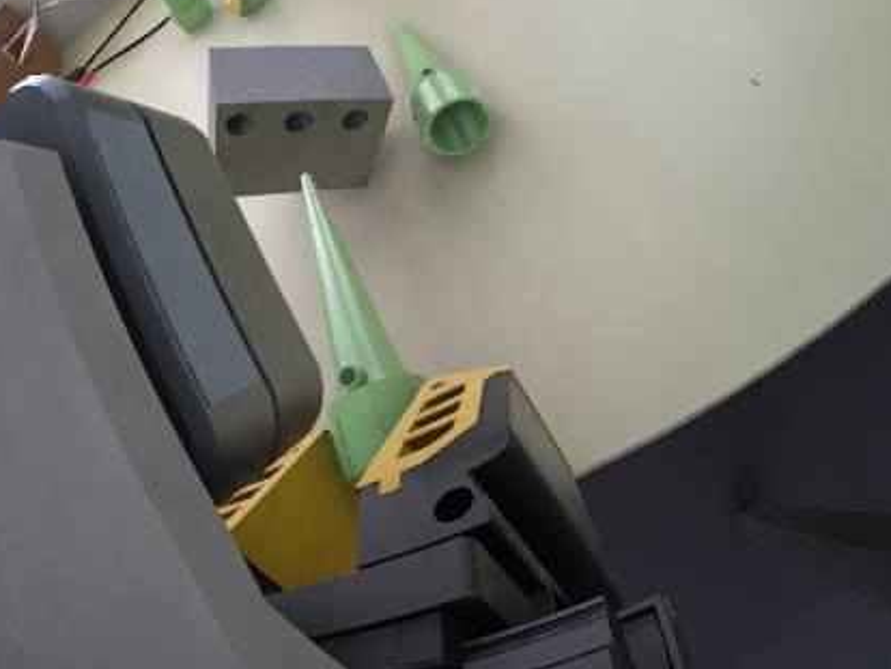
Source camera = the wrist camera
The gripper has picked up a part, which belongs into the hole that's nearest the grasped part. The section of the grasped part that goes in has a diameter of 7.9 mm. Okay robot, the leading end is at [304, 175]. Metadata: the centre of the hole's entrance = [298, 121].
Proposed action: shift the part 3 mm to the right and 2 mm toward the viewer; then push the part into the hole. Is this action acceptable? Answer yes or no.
Yes. It's already straight, so go ahead.
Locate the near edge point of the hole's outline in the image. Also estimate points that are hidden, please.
[295, 112]
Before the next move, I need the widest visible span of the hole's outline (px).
27 px
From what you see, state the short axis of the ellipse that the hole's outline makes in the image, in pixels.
20 px
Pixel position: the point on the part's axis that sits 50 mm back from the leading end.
[343, 295]
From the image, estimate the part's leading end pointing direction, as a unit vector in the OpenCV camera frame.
[-0.28, -0.79, 0.55]
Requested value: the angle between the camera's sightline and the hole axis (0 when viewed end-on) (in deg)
42°
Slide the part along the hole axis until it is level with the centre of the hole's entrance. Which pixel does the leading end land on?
[291, 127]
